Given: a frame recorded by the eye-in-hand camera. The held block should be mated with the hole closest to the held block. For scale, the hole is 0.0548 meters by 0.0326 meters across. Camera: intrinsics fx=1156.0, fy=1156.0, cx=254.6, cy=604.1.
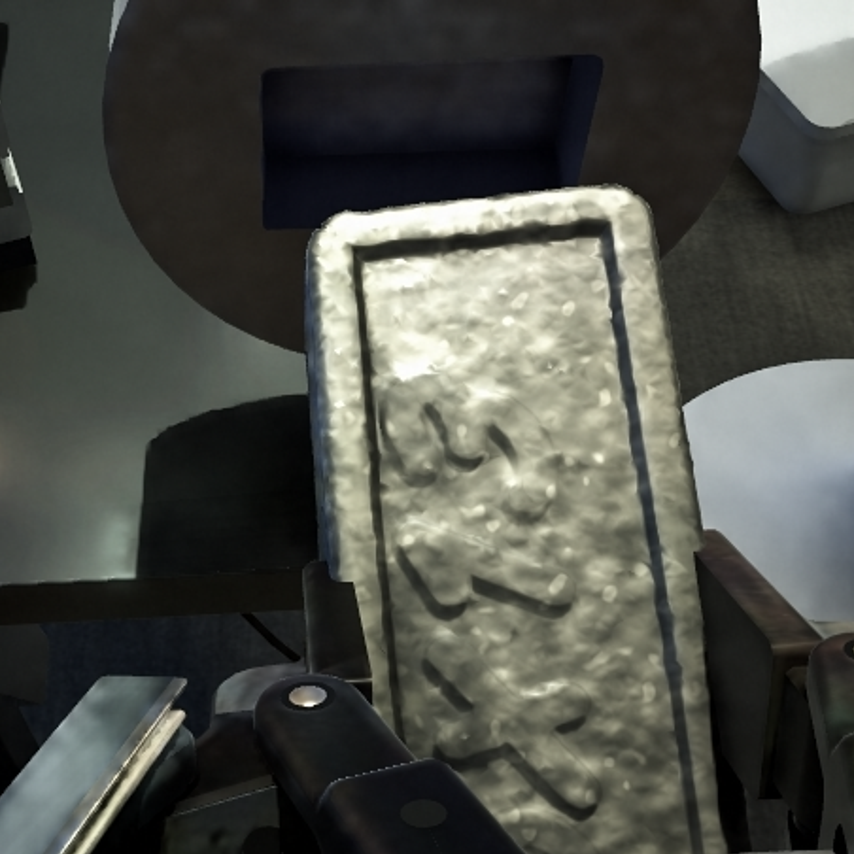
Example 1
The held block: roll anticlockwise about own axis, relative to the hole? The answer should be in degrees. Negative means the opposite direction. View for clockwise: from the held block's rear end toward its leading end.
1.0
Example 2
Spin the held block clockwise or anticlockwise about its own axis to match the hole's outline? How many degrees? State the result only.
1.0 degrees clockwise
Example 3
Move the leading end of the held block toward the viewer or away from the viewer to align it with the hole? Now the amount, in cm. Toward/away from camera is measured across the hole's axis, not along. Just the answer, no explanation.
0.06 cm away
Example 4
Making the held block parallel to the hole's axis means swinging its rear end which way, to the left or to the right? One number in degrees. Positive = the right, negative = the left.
-0.4
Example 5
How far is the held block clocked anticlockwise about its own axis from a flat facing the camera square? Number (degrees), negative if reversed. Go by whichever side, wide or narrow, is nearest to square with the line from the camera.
-10.2
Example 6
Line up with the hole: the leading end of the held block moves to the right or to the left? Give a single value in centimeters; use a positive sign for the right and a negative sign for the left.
-0.49
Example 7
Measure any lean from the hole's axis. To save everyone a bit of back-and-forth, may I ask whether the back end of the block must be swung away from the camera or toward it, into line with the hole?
Toward
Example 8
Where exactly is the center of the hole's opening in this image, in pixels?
(421,148)
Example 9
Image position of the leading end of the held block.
(462,238)
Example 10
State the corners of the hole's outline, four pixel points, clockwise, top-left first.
(254,66), (607,53), (568,221), (262,230)
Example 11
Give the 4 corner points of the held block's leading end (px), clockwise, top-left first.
(322,202), (628,174), (584,269), (321,293)
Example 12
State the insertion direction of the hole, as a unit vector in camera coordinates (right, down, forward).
[0.01, -0.86, 0.51]
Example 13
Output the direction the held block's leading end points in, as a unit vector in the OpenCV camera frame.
[-0.07, -0.98, 0.20]
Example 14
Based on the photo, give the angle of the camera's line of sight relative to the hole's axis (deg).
38.2
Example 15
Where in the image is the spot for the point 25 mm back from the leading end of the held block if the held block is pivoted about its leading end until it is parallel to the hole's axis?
(476,358)
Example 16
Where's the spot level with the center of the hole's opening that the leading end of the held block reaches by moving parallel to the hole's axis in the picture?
(451,140)
